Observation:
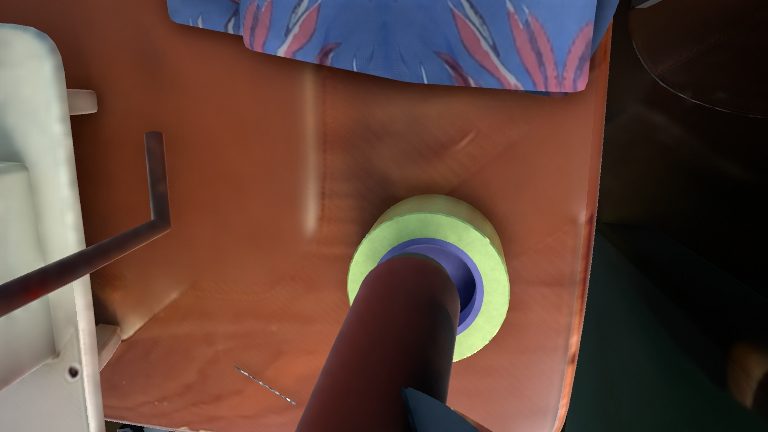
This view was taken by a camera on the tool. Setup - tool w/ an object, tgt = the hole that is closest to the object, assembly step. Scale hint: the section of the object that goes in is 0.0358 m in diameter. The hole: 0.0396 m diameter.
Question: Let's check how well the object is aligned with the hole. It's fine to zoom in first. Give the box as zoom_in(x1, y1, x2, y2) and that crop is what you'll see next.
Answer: zoom_in(290, 112, 610, 432)
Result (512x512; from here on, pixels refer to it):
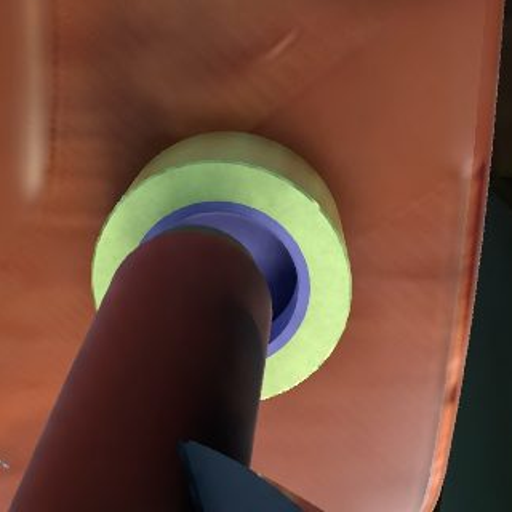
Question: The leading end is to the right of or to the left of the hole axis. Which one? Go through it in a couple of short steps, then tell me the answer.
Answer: Leading end at (195, 289), hole at (217, 287)
Gap along the axis ≈ 11.7 mm
Pushed straight in, it lands at (200, 271)
Its miss has a component of 21.0 px to the left
Scale that way ≈ 4.05 px/mm
Offset = 21.0 / 4.05 = 5.2 mm
Final answer: left
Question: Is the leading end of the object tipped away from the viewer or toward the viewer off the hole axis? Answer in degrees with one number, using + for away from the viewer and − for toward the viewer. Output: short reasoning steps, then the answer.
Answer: If it were straight, the object would be seen about 23° from end-on
It's seen about 22° from end-on
Its tail end leans 23 - 22 = 1° toward the viewer, so its leading end points away from the viewer
Final answer: 1
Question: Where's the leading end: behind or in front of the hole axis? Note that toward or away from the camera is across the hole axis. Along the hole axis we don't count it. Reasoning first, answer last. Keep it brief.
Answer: Leading end at (195, 289), hole at (217, 287)
Gap along the axis ≈ 11.7 mm
Pushed straight in, it lands at (200, 271)
Its miss has a component of 11.0 px toward the viewer
Scale that way ≈ 3.75 px/mm
Offset = 11.0 / 3.75 = 2.9 mm
Final answer: in front
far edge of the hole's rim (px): (199, 357)
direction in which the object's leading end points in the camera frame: [0.17, -0.21, 0.96]
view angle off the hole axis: 23°
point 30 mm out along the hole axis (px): (205, 341)
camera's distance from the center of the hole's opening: 20.0 cm
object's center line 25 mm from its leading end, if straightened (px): (181, 336)
